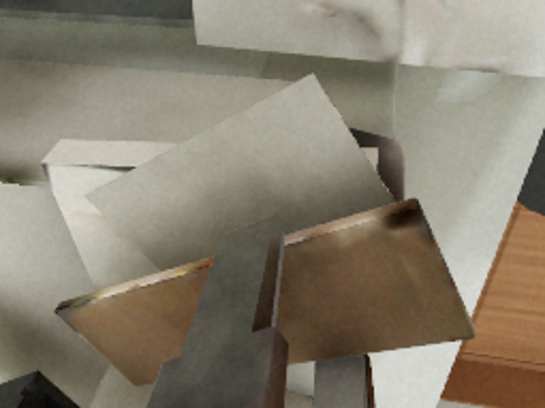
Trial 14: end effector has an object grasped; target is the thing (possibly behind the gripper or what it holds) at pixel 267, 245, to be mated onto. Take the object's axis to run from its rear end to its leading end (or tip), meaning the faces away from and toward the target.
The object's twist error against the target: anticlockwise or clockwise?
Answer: The twist error is clockwise.
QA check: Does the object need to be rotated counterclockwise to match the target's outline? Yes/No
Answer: Yes
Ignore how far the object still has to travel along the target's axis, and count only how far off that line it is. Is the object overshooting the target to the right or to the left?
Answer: left
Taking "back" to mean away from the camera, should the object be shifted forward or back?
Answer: forward
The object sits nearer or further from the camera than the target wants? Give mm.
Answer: Further, 10 mm.
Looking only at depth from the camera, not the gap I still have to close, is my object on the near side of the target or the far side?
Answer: It's on the far side.
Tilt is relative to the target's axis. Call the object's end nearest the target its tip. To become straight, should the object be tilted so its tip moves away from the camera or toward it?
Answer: It should be tilted so its tip moves toward the camera.
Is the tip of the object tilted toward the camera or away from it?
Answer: away
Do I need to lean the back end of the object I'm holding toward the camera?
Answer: No.
